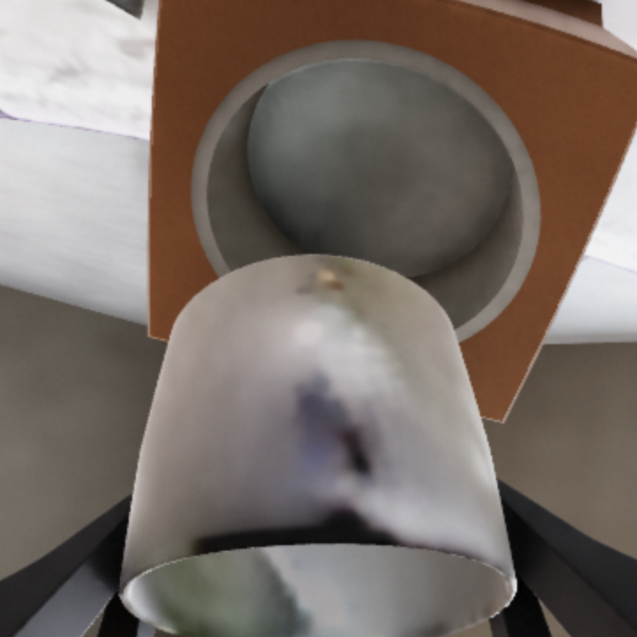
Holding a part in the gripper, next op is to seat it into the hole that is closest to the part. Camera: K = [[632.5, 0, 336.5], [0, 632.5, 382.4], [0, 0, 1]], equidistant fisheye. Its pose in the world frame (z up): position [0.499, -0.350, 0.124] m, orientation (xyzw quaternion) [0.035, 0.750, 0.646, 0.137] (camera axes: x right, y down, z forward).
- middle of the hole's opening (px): [362, 218]
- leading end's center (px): [314, 356]
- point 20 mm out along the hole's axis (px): [349, 265]
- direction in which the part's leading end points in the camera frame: [-0.04, -0.81, 0.59]
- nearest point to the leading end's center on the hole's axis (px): [349, 265]
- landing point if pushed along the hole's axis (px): [330, 302]
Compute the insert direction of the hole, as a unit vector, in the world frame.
[0.12, 0.65, -0.75]
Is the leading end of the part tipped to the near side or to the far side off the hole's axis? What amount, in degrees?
near side, 10°
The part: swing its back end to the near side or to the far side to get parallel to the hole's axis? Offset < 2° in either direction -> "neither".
near side
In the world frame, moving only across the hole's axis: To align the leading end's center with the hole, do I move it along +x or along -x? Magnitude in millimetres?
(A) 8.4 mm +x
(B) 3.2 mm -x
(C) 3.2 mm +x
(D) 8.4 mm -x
D
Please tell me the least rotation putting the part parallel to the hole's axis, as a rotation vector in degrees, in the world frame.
[14, 7, 8]
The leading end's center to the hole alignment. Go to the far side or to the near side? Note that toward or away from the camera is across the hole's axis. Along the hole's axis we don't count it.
near side
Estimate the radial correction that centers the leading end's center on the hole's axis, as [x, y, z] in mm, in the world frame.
[-8.4, -15.6, -14.7]
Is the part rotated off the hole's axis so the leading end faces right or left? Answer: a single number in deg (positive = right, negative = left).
-14
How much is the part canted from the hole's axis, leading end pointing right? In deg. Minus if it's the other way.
-14
